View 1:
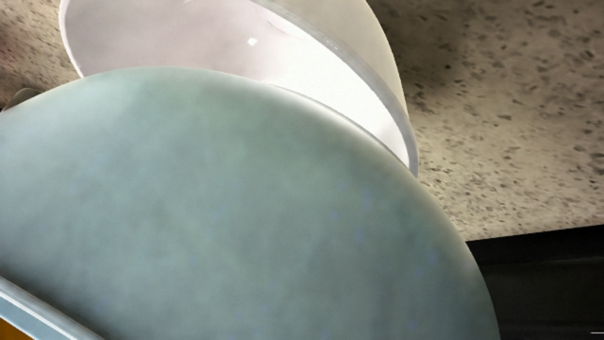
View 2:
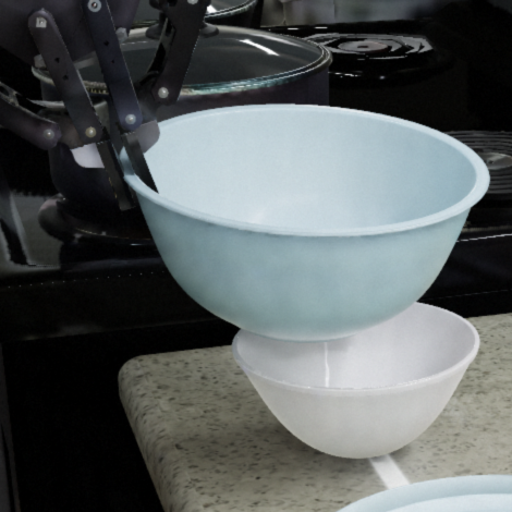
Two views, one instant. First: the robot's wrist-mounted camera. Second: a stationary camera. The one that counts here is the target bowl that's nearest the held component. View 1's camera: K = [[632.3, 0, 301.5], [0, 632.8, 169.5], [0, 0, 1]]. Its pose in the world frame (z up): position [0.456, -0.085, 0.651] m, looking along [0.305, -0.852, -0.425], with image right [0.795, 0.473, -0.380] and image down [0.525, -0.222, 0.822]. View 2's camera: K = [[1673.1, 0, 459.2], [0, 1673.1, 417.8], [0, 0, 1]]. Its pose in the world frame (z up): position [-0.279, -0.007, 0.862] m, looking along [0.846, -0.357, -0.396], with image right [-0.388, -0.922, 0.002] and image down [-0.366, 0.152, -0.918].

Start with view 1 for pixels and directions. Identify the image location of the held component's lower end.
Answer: (311, 172)

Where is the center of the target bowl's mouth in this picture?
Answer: (233, 114)

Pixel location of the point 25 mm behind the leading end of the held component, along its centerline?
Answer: (271, 236)

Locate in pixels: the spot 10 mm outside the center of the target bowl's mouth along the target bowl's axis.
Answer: (220, 138)

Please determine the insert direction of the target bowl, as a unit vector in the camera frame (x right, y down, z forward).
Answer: [0.38, -0.82, 0.42]

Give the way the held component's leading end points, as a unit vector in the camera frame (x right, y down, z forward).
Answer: [0.48, -0.77, 0.42]

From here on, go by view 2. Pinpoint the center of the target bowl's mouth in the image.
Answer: (356, 342)

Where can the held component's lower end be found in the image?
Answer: (300, 309)

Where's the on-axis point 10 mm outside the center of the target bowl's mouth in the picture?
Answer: (355, 324)

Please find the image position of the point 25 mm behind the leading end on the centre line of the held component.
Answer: (302, 266)

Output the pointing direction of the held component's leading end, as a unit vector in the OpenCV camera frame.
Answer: [-0.08, 0.88, 0.47]

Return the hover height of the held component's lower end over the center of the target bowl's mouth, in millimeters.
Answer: 12.4

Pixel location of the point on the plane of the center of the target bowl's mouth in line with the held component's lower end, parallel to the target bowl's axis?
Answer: (301, 332)

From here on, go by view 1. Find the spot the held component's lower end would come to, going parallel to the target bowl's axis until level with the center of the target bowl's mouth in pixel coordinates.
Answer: (325, 140)

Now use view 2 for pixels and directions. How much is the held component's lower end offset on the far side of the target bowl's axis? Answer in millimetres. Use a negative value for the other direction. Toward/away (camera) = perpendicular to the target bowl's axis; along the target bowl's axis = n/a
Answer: 18.3

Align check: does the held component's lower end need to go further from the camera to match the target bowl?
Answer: No

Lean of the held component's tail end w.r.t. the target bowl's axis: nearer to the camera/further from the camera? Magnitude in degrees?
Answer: 5° nearer

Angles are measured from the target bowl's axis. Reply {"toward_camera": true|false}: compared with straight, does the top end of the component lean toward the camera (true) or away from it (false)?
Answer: {"toward_camera": true}

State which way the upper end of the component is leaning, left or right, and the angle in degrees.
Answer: Right, 4 degrees

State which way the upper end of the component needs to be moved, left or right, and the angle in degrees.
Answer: Left, 4 degrees

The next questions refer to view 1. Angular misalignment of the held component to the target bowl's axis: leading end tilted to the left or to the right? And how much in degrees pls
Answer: 6° right

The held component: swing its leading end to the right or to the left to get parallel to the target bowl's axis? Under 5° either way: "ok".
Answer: Left
